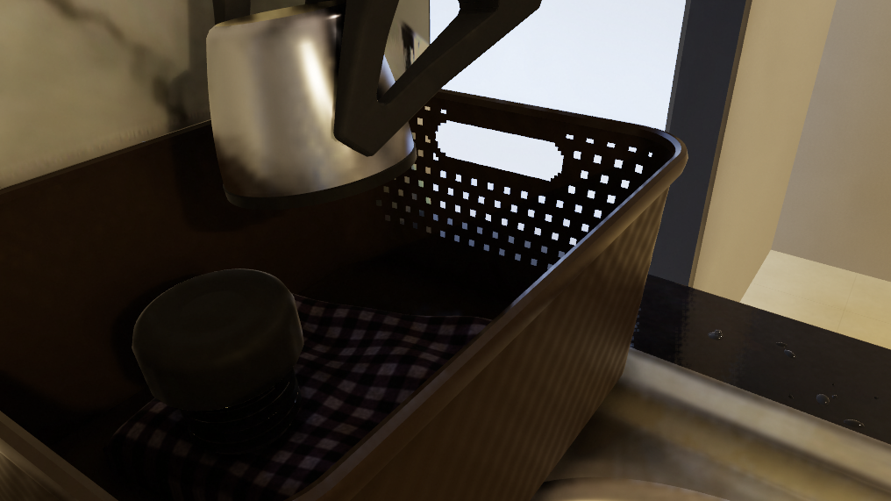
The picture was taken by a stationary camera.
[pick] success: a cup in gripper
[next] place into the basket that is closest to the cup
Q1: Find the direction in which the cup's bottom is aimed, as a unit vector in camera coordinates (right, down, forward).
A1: [0.15, 0.90, 0.41]
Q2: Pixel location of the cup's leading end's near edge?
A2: (324, 204)
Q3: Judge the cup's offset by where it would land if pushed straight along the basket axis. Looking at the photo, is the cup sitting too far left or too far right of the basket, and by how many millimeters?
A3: Too far right, 1 mm
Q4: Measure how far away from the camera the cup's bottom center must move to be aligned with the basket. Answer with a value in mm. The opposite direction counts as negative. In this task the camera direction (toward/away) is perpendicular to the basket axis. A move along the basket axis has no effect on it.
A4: -3
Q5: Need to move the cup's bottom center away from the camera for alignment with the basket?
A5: no
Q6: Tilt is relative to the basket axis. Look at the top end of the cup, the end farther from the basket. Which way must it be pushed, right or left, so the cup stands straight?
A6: Right
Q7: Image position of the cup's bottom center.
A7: (323, 173)
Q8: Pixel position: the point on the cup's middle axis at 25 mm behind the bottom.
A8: (305, 100)
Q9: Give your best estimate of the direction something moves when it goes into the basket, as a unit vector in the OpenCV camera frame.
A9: [0.00, 0.87, 0.49]
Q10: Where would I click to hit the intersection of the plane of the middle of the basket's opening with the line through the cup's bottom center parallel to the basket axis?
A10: (324, 189)
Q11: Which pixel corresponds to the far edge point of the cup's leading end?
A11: (321, 148)
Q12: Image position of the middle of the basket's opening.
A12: (321, 192)
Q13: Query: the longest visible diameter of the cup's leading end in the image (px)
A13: 195
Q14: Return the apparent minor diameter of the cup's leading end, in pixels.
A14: 55
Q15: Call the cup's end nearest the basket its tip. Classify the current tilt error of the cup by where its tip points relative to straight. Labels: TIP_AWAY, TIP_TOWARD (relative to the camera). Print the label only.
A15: TIP_TOWARD
